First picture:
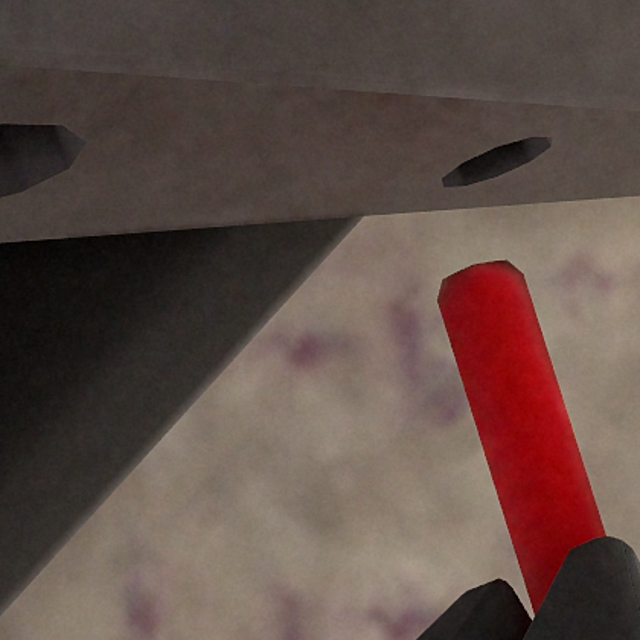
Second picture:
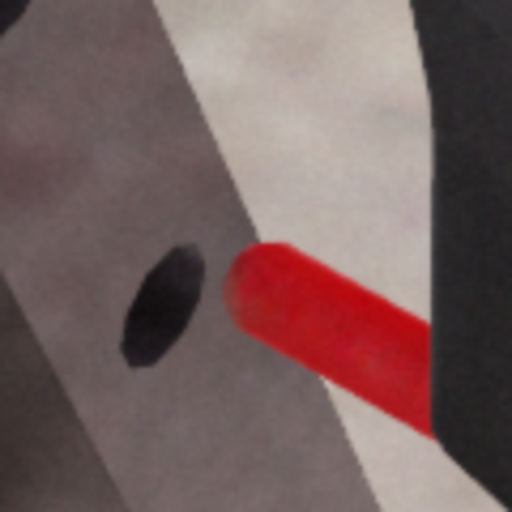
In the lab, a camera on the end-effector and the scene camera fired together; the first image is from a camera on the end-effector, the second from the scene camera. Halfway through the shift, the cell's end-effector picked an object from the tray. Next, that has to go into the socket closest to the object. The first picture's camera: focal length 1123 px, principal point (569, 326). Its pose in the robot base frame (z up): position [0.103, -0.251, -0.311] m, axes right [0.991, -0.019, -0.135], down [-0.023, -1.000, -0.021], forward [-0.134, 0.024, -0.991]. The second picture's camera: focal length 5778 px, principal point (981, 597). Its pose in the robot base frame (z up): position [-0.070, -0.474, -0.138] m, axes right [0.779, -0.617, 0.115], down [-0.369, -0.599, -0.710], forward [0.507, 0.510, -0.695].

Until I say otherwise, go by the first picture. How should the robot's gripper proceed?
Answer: Swing the object's back end 4 degrees right, pivoting on its leading end. Move the object 4.3 mm right and 8.9 mm away from the camera. Then push it straight in.
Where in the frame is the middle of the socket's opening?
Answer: (497, 162)
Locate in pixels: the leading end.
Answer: (472, 264)
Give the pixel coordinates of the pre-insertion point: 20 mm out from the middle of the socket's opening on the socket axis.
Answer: (594, 408)
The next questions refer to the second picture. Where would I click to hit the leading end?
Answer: (239, 272)
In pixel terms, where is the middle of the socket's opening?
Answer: (163, 306)
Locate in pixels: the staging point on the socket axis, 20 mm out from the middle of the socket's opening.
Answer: (414, 435)
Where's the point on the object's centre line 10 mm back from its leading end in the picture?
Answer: (361, 342)
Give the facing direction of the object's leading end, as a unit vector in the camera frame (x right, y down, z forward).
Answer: [-0.82, -0.46, 0.35]
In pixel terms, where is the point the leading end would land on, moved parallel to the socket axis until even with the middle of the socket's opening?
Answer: (138, 220)
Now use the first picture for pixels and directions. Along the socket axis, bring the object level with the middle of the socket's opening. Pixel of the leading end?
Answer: (430, 156)
